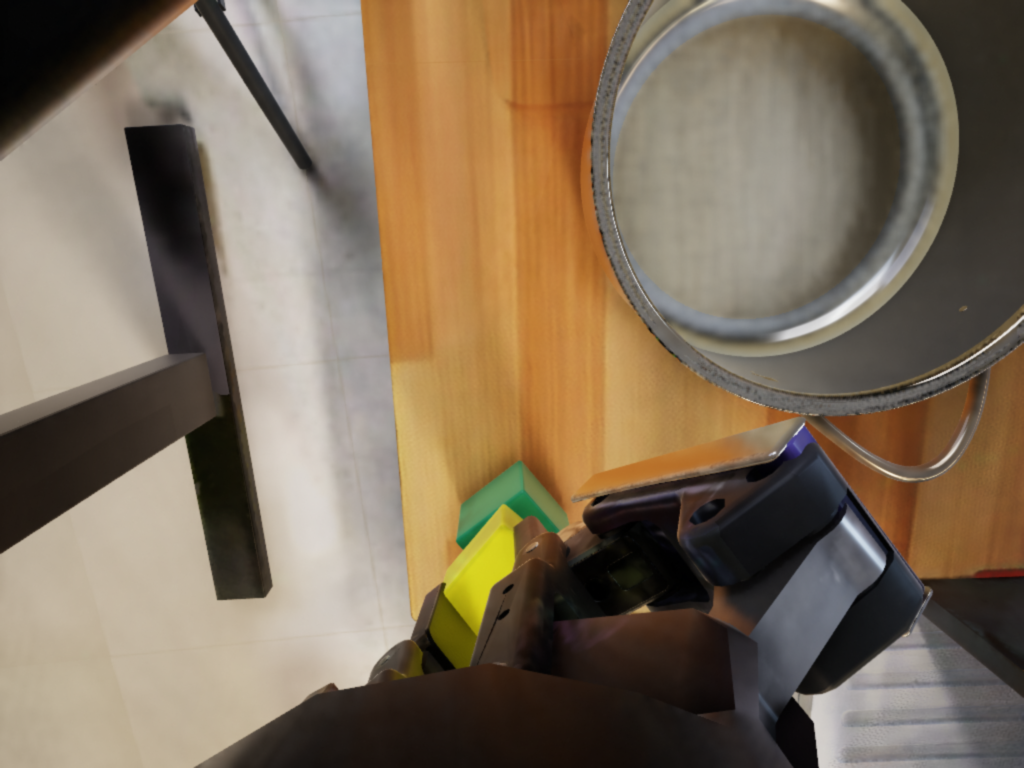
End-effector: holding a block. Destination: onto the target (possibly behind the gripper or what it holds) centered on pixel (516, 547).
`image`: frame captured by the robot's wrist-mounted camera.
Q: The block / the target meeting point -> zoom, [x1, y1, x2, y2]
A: [380, 450, 620, 690]
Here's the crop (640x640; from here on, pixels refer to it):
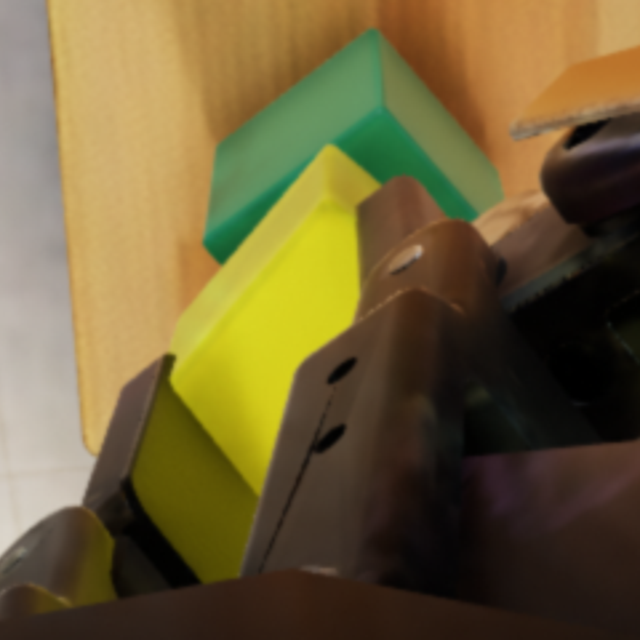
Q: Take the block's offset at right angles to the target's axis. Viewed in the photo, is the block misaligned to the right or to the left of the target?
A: Left
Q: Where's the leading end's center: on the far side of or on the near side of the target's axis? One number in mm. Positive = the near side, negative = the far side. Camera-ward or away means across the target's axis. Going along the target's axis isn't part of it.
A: -4
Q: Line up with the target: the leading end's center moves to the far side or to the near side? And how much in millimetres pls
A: 4 mm to the near side
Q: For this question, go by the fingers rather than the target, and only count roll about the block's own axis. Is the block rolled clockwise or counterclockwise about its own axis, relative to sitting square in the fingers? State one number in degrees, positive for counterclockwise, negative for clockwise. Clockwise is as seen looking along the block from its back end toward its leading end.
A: 12
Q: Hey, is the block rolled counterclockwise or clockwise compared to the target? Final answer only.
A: Counterclockwise
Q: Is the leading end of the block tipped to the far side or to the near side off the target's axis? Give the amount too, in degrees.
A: 13° to the far side
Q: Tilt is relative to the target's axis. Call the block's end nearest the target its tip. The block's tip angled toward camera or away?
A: away
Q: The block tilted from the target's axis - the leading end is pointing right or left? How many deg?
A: 1° right
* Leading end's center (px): (343, 307)
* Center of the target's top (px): (363, 259)
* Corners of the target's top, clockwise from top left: (199, 245), (382, 107), (526, 274), (345, 405)
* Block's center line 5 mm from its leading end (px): (343, 320)
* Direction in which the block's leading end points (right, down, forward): [0.00, -0.01, 1.00]
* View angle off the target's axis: 28°
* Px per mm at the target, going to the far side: 7.3
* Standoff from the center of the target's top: 4 mm
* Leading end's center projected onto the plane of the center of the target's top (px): (342, 288)
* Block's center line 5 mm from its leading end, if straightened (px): (344, 328)
